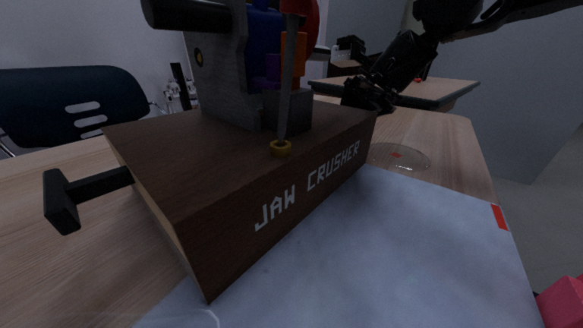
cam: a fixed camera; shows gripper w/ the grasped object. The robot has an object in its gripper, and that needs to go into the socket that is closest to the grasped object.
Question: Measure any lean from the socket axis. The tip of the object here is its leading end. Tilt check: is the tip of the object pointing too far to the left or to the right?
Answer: left

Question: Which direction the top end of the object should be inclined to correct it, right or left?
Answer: It should be inclined to the left.

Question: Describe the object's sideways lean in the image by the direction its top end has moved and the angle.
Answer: Right, 6°

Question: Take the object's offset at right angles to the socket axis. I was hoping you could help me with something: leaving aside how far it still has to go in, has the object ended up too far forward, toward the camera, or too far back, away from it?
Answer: forward

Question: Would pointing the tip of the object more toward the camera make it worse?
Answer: No

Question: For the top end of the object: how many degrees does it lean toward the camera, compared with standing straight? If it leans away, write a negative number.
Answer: +4°
